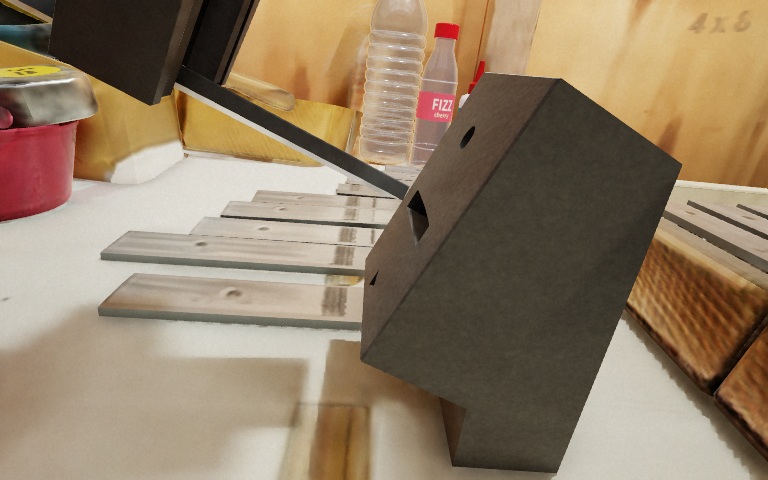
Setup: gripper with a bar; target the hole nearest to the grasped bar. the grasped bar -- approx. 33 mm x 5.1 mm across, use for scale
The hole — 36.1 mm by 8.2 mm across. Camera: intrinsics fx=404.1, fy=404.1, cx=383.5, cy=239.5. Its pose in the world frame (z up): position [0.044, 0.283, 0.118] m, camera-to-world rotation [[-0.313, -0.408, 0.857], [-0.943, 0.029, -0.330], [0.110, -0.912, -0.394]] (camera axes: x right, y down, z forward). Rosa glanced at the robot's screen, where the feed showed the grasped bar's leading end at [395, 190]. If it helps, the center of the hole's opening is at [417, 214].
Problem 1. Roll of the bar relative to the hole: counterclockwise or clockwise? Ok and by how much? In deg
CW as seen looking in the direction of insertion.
counterclockwise, 17 degrees

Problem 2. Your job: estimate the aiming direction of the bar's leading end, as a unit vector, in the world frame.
[-0.25, -0.89, -0.38]

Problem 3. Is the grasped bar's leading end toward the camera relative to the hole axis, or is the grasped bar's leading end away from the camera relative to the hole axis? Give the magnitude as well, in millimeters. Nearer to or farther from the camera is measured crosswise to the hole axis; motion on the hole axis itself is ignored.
away, 3.8 mm

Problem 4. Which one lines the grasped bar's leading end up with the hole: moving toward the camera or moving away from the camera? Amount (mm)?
toward, 3.8 mm

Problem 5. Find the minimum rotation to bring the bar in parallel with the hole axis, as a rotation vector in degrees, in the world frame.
[2, 0, -1]

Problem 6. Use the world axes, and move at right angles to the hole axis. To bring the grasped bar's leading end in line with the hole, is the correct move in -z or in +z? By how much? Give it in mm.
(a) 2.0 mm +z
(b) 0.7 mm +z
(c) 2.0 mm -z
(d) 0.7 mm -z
c

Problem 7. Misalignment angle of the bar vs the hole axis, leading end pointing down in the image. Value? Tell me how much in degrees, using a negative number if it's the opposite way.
-2

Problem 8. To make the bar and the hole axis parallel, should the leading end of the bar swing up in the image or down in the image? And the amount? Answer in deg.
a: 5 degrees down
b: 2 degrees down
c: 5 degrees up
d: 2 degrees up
b

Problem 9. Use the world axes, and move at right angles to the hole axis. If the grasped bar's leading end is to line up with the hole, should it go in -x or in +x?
-x

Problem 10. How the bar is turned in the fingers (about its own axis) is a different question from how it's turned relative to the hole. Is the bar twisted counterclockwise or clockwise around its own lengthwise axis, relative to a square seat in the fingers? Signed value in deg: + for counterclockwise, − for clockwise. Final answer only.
+18
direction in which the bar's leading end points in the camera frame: [0.87, 0.43, 0.23]
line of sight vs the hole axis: 75 degrees
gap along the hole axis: 9.6 mm
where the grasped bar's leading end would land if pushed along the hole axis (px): [419, 204]
